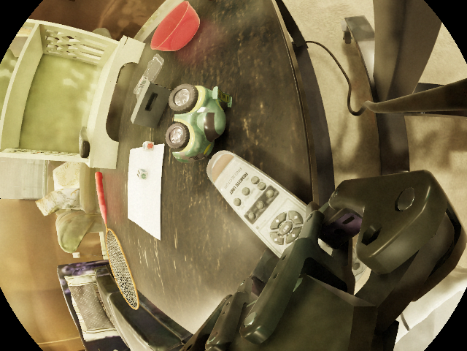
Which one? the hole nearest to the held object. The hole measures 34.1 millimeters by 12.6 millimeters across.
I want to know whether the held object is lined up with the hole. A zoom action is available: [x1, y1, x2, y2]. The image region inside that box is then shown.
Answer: [100, 80, 300, 280]
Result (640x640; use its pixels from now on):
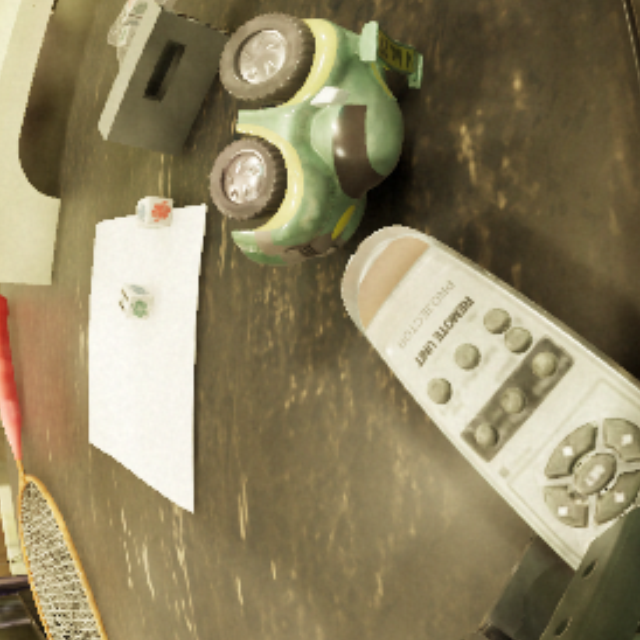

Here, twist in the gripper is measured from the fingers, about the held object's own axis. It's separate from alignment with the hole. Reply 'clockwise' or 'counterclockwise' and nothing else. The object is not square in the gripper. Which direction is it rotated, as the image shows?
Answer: clockwise

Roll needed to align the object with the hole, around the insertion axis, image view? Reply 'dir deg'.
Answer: ccw 7.4

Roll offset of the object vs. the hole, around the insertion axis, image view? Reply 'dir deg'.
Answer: cw 7.4

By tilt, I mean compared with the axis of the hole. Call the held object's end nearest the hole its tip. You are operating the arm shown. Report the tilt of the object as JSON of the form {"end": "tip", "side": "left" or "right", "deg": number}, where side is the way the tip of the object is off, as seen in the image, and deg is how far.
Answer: {"end": "tip", "side": "left", "deg": 4.5}

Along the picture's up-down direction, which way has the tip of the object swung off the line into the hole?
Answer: Upward

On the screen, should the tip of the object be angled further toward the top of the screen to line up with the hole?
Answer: No

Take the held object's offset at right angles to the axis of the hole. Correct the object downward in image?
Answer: No

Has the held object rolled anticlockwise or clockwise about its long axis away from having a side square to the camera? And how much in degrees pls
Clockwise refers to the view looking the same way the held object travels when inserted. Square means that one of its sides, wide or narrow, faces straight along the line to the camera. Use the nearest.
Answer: Anticlockwise, 13.5°

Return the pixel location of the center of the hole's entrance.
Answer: (164, 71)

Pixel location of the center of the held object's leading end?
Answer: (363, 254)

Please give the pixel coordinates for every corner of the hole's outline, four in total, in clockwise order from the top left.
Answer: (167, 38), (187, 45), (161, 103), (141, 97)

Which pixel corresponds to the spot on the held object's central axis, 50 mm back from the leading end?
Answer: (483, 361)

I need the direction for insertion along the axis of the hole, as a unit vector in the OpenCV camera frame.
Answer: [-0.64, -0.58, 0.50]

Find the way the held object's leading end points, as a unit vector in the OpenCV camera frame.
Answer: [-0.70, -0.61, 0.37]

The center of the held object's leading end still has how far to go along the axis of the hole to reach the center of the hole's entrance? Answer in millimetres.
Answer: Can't tell exactly from this far: probably 178 to 211 mm. A closer look would help.

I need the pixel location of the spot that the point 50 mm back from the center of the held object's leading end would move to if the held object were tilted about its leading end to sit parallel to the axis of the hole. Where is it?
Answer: (475, 356)

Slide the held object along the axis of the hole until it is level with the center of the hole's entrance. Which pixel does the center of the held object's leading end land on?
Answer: (168, 76)
